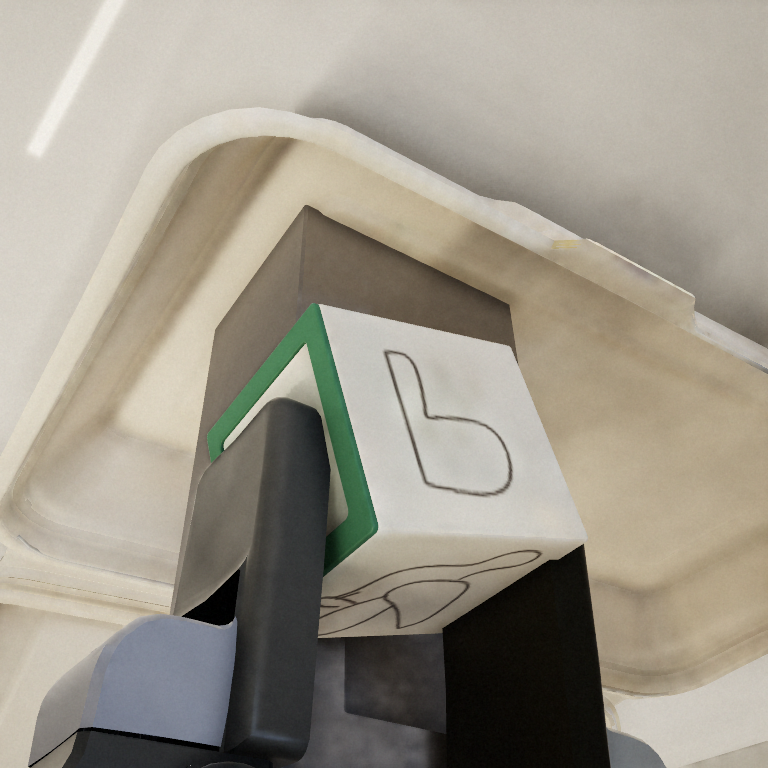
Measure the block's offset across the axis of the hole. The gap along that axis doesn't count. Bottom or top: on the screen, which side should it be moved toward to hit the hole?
bottom

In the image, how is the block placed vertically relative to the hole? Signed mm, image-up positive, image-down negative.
+19.6 mm

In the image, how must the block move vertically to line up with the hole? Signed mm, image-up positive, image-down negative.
-19.6 mm

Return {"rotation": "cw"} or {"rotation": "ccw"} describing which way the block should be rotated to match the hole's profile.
{"rotation": "cw"}

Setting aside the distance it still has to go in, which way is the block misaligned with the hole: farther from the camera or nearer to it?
Nearer

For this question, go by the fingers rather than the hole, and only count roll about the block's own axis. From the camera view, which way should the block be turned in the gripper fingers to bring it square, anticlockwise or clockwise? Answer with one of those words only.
clockwise

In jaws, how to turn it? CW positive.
+15.7°
